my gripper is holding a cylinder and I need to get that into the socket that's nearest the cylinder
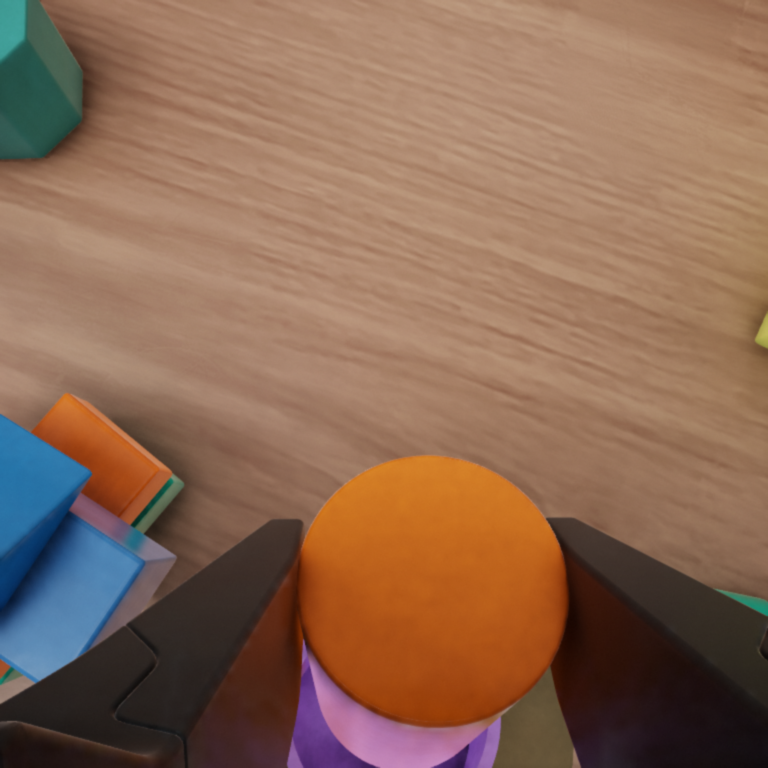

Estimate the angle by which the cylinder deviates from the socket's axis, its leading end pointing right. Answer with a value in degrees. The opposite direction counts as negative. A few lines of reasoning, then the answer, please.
Leading end at (403, 676)
50 mm back along its center line: (426, 603)
If it were straight, that would be at (465, 582)
The difference has a component of 39.5 px left
At about 8.5 px/mm, that's 39.5 / 8.5 = 4.6 mm
Its back end leans asin(4.6 / 50) = 5° that way, so its leading end points right
Final answer: 5

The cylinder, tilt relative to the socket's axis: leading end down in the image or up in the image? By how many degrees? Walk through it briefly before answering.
Leading end at (403, 676)
50 mm back along its center line: (426, 603)
If it were straight, that would be at (465, 582)
The difference has a component of 21.2 px down in the image
At about 8.48 px/mm, that's 21.2 / 8.48 = 2.5 mm
Its back end leans asin(2.5 / 50) = 3° that way, so its leading end points up in the image
Final answer: 3 degrees up

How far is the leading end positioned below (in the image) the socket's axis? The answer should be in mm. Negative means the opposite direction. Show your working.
Leading end at (403, 676), socket at (390, 710)
Gap along the axis ≈ 5.7 mm
Pushed straight in, it lands at (398, 683)
Its miss has a component of 27.5 px up in the image
Scale that way ≈ 6.15 px/mm
Offset = 27.5 / 6.15 = 4.5 mm
Final answer: -4.5

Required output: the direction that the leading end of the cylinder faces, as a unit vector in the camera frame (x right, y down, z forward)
[-0.03, 0.46, 0.89]

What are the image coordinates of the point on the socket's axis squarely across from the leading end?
(394, 704)
